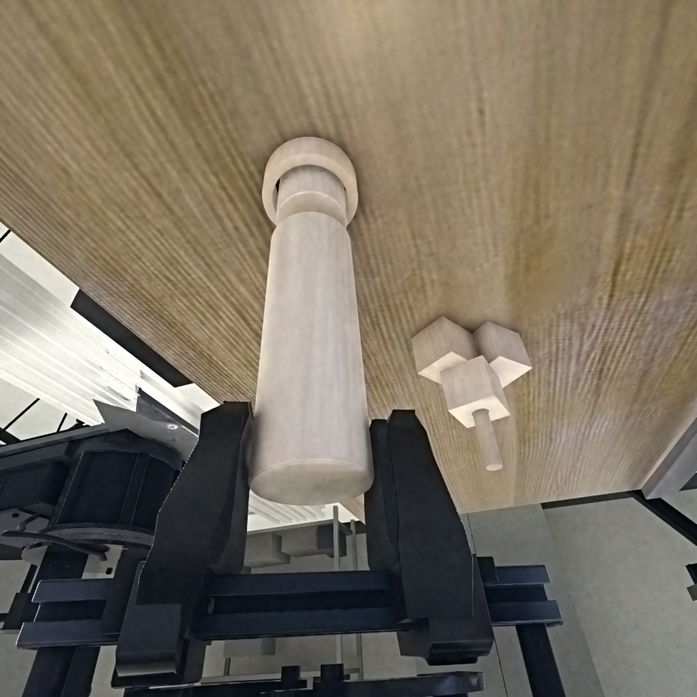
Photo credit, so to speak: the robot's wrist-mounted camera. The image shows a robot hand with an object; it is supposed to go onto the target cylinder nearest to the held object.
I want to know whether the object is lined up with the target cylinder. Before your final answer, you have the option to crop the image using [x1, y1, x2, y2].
[80, 160, 490, 570]
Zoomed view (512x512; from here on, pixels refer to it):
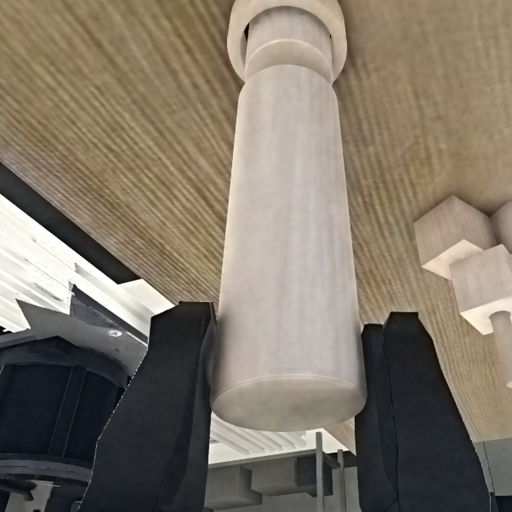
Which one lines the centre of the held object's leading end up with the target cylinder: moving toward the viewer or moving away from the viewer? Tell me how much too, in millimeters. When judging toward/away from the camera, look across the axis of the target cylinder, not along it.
3.2 mm away
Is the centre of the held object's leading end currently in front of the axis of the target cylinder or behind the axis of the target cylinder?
In front
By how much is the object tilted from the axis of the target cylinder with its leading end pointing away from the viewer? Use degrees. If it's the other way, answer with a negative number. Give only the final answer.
1
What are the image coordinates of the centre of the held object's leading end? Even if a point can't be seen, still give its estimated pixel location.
(288, 107)
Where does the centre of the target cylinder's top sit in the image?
(288, 80)
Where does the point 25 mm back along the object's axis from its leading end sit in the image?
(288, 166)
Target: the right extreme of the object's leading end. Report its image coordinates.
(337, 109)
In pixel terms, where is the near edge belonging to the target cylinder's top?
(289, 39)
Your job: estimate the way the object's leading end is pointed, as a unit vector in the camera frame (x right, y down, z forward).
[-0.06, -0.78, 0.62]
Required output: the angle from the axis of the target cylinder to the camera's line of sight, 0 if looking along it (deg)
35
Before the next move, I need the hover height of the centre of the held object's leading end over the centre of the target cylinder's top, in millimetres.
18.3
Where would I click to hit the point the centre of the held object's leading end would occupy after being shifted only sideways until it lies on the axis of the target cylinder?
(288, 116)
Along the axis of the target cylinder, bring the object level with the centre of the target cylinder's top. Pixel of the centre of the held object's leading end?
(289, 71)
